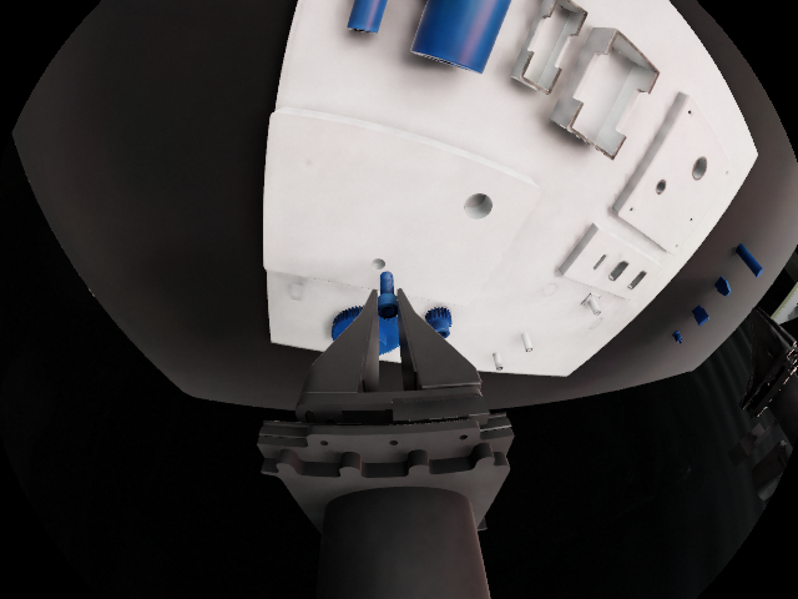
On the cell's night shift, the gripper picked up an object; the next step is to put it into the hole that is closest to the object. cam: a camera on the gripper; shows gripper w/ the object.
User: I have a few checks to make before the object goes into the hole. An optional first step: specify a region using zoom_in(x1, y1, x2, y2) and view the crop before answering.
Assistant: zoom_in(320, 220, 450, 350)
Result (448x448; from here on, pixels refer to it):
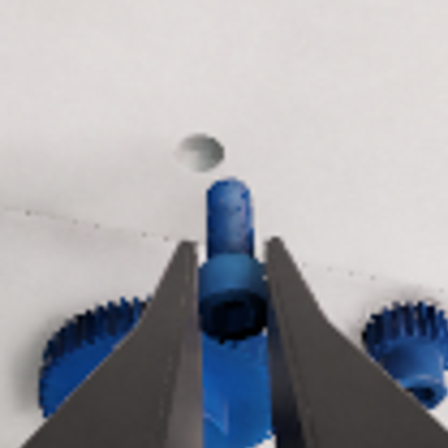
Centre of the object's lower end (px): [228, 195]
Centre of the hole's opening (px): [199, 154]
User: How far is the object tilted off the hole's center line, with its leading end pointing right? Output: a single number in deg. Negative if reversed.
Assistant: -2
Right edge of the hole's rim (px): [223, 154]
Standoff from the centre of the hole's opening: 13.3 mm
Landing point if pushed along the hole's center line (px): [229, 146]
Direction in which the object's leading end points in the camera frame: [-0.05, -0.72, 0.69]
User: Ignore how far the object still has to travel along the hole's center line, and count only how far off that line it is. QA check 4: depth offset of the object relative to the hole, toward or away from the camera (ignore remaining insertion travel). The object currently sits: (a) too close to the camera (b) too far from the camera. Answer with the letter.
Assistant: a
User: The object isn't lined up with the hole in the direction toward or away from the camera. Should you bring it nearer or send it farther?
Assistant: Farther
